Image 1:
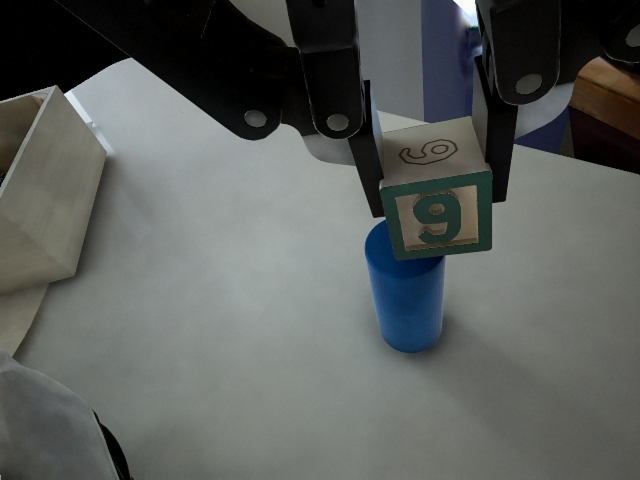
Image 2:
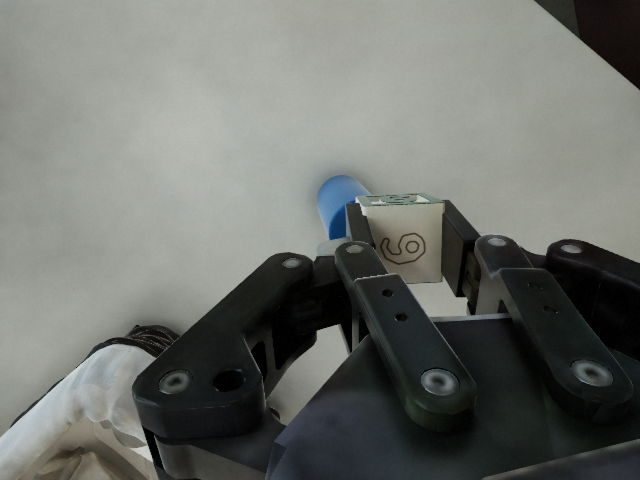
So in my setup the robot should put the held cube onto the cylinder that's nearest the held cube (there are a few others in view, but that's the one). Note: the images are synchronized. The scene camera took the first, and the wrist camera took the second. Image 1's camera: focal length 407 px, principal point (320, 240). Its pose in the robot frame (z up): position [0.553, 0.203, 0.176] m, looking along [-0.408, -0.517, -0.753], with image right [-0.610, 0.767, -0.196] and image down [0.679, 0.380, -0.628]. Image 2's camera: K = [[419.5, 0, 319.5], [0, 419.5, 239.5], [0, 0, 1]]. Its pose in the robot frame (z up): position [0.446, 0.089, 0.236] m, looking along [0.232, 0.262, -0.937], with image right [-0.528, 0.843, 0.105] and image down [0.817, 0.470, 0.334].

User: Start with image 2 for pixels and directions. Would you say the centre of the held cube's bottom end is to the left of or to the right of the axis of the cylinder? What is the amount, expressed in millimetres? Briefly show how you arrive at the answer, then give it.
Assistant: Leading end at (389, 228), cylinder at (360, 231)
Gap along the axis ≈ 6.1 mm
Pushed straight on, it lands at (386, 224)
Its miss has a component of 25.3 px right
Scale that way ≈ 2.2 px/mm
Offset = 25.3 / 2.2 = 11.5 mm
Answer: right, 11.5 mm
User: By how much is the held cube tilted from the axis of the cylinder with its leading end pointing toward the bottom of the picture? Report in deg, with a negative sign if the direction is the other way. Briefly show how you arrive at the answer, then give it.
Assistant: Leading end at (389, 228)
30 mm back along its center line: (404, 245)
If it were straight, that would be at (411, 253)
The difference has a component of 8.7 px toward the top of the picture
At about 2.56 px/mm, that's 8.7 / 2.56 = 3.4 mm
Its rear end leans asin(3.4 / 30) = 7° that way, so its leading end points toward the bottom of the picture
Answer: 7
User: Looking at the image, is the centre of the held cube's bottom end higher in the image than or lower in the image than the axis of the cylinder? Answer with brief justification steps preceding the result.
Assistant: Leading end at (389, 228), cylinder at (360, 231)
Gap along the axis ≈ 6.1 mm
Pushed straight on, it lands at (386, 224)
Its miss has a component of 6.1 px toward the top of the picture
Scale that way ≈ 2.13 px/mm
Offset = 6.1 / 2.13 = 2.9 mm
Answer: higher
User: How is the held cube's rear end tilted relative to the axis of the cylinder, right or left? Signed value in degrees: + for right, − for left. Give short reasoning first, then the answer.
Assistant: Leading end at (389, 228)
30 mm back along its center line: (404, 245)
If it were straight, that would be at (411, 253)
The difference has a component of 7.3 px left
At about 2.67 px/mm, that's 7.3 / 2.67 = 2.7 mm
Its rear end leans asin(2.7 / 30) = 5° that way, so its leading end points right
Answer: -5
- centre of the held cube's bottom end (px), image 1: (437, 224)
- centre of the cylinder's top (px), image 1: (404, 243)
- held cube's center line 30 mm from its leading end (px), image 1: (429, 149)
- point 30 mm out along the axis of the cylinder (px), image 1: (400, 180)
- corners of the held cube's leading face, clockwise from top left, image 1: (393, 202), (475, 190), (492, 250), (395, 261)
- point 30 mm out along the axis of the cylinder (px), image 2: (376, 256)
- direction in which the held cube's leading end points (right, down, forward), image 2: [-0.01, -0.23, 0.97]
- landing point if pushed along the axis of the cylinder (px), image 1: (437, 235)
